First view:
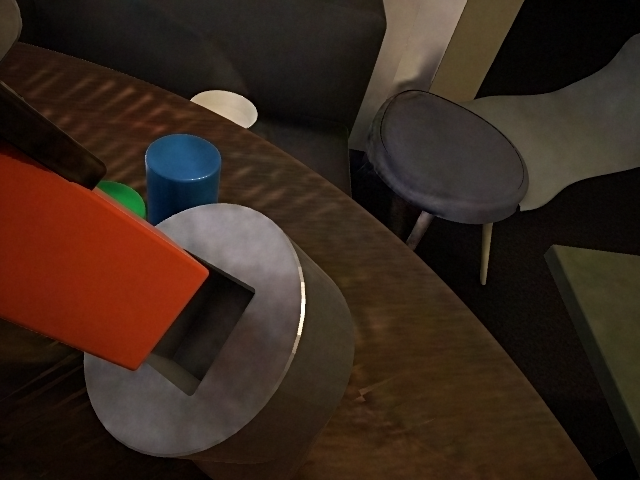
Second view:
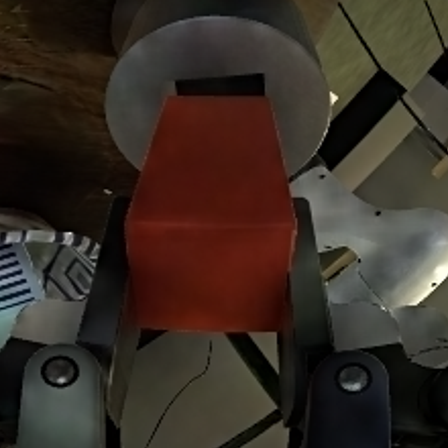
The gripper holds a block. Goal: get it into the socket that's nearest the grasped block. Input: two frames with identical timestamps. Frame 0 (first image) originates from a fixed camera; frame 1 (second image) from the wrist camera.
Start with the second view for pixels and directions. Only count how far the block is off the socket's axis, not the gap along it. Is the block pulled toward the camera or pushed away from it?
pulled
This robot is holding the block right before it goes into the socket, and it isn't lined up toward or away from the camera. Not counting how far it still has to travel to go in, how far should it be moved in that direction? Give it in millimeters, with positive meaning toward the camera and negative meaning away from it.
-2.1 mm
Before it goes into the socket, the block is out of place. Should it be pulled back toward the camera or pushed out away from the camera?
Pushed out
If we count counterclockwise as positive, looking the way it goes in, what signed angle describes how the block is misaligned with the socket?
-6.4°
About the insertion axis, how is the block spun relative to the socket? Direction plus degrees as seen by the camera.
CW 6.4°
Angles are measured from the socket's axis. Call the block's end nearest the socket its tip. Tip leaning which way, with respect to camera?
Away from the camera.
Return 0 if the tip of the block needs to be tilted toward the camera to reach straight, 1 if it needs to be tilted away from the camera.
0
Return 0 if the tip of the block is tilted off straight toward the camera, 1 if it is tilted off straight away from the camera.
1
